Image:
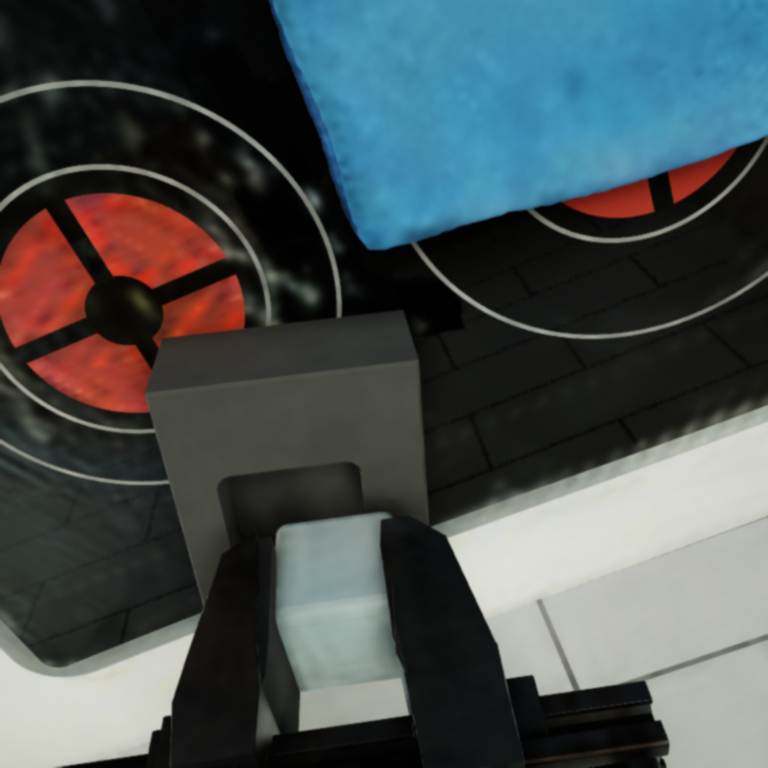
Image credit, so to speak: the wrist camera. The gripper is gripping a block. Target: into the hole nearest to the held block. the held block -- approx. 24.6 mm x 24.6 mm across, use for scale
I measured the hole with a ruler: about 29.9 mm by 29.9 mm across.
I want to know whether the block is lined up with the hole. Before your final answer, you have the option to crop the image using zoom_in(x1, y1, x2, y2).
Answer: zoom_in(60, 260, 520, 720)
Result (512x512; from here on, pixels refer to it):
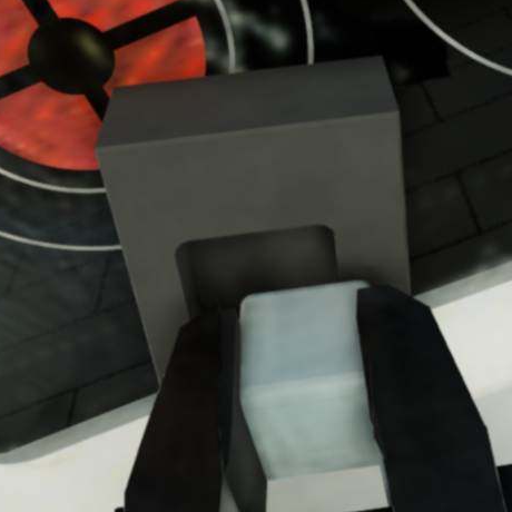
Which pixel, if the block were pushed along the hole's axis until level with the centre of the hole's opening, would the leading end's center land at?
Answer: [312, 311]
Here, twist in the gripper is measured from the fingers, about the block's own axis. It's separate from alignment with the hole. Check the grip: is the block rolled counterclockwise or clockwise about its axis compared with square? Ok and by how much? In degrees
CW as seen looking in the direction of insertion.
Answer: Clockwise, 2 deg
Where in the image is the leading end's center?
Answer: [313, 326]
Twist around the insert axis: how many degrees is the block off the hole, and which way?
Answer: 2°, counterclockwise
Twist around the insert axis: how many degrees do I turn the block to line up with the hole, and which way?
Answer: 2°, clockwise
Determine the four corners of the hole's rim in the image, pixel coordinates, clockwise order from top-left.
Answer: [171, 242], [333, 222], [347, 341], [199, 361]
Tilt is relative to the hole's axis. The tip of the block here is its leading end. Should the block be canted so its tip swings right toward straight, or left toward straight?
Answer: Left
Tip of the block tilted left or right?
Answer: Right
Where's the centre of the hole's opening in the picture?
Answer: [264, 294]
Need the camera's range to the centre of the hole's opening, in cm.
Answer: 16.8 cm
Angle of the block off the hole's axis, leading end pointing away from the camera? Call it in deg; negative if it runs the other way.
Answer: -5
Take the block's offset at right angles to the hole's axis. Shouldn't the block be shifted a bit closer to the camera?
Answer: Yes
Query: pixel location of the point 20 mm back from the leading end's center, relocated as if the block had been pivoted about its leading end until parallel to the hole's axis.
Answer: [320, 406]
